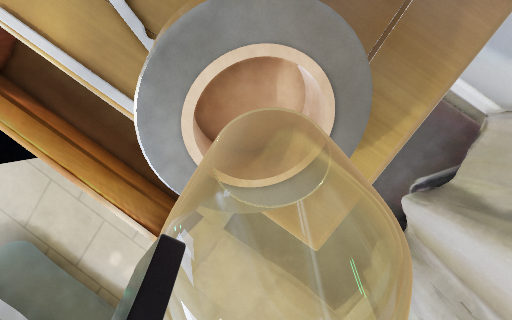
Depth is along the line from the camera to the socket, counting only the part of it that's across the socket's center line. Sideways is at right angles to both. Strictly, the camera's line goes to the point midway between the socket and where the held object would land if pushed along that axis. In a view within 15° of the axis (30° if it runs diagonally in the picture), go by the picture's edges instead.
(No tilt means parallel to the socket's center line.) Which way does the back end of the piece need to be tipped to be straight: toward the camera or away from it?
The back end needs to be tipped away from the camera.

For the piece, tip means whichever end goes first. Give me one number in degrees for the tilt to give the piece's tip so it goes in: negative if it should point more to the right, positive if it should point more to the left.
+11°

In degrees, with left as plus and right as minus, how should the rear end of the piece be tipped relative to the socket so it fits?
-11°

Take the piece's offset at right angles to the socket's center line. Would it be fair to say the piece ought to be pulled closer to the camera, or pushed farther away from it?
pulled

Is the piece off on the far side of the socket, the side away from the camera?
Yes
